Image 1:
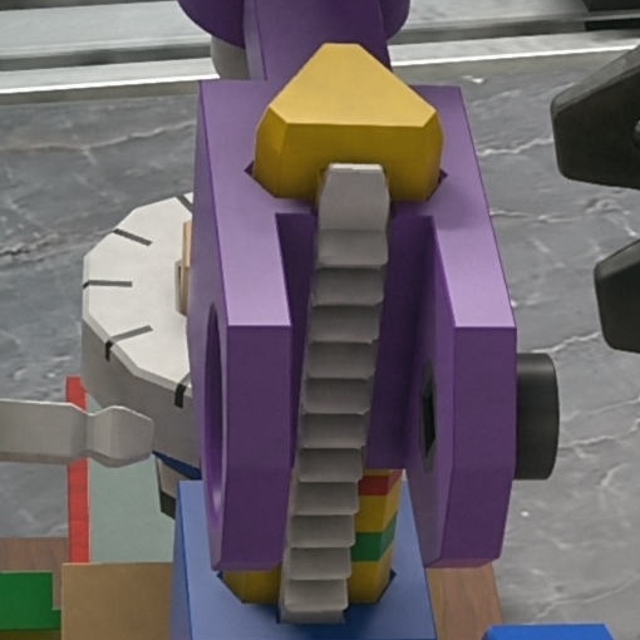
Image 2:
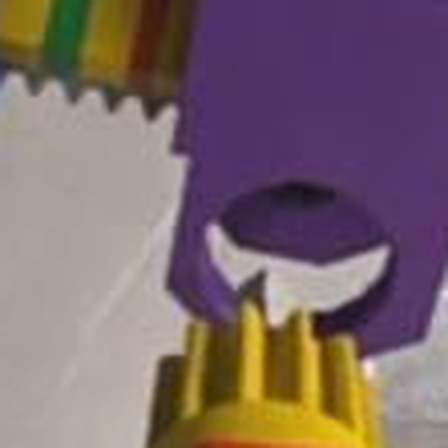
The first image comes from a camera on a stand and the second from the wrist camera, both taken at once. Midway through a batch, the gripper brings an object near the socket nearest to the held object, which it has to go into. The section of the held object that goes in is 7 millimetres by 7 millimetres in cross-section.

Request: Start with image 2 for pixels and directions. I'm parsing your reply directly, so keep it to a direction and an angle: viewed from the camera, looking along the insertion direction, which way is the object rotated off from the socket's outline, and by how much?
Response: clockwise 9°
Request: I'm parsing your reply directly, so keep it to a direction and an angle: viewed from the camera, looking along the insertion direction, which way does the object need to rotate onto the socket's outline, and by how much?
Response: counterclockwise 9°
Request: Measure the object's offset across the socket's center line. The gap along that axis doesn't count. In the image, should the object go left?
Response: No
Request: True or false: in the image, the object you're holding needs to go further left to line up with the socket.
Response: False
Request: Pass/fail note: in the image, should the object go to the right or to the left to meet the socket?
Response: To the right
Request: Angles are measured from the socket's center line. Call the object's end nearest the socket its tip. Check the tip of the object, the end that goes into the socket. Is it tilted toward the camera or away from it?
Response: Away from it
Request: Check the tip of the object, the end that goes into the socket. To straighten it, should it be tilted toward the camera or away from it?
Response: Toward the camera
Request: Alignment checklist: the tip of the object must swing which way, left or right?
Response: right
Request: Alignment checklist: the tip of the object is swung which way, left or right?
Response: left
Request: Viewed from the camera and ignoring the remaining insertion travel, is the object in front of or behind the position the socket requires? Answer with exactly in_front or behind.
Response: in_front
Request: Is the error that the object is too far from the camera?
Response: No
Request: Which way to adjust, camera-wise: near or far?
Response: Far.
